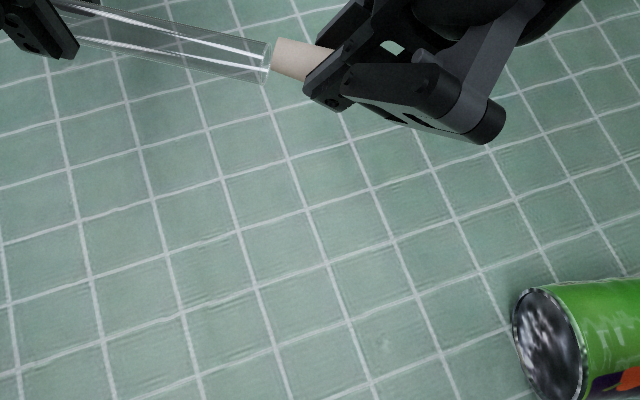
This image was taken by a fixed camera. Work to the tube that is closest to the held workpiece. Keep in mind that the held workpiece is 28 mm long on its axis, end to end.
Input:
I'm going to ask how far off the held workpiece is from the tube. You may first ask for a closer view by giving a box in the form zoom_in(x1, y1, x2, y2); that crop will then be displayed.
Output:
zoom_in(220, 0, 340, 120)
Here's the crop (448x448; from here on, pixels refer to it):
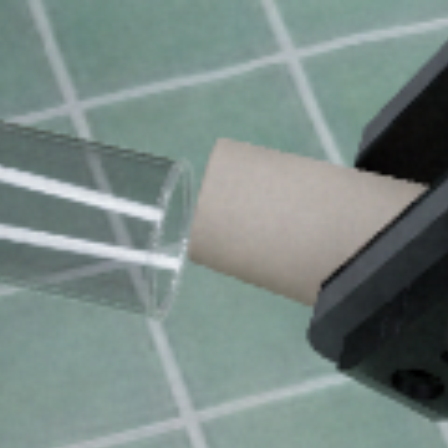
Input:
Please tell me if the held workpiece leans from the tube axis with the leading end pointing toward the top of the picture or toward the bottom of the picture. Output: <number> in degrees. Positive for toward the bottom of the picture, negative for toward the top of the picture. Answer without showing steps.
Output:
-4
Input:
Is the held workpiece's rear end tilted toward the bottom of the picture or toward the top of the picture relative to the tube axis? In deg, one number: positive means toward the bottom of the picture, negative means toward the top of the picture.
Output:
+4
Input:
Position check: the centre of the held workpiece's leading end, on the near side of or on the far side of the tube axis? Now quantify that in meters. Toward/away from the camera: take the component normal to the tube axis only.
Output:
Can't tell exactly from this view: probably between 0.0030 m to the near side and 0.0080 m to the far side. A closer look or another angle would help.
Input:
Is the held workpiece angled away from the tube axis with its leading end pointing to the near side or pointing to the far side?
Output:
near side
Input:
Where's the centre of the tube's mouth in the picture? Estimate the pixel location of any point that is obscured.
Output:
x=175, y=242
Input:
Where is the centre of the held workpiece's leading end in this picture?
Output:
x=202, y=198
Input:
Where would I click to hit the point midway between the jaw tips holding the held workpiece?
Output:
x=424, y=254
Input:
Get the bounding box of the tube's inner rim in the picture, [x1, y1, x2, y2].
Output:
[157, 171, 193, 311]
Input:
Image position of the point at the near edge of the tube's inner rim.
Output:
x=161, y=240
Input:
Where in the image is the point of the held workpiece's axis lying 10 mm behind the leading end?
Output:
x=279, y=222
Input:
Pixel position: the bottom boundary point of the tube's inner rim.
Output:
x=163, y=312
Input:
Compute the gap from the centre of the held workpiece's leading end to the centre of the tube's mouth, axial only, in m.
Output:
0.0017
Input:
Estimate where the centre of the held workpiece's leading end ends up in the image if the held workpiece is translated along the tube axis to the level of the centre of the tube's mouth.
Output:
x=188, y=195
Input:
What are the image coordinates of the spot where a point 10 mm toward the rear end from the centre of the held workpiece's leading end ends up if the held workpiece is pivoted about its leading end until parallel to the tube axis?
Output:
x=280, y=216
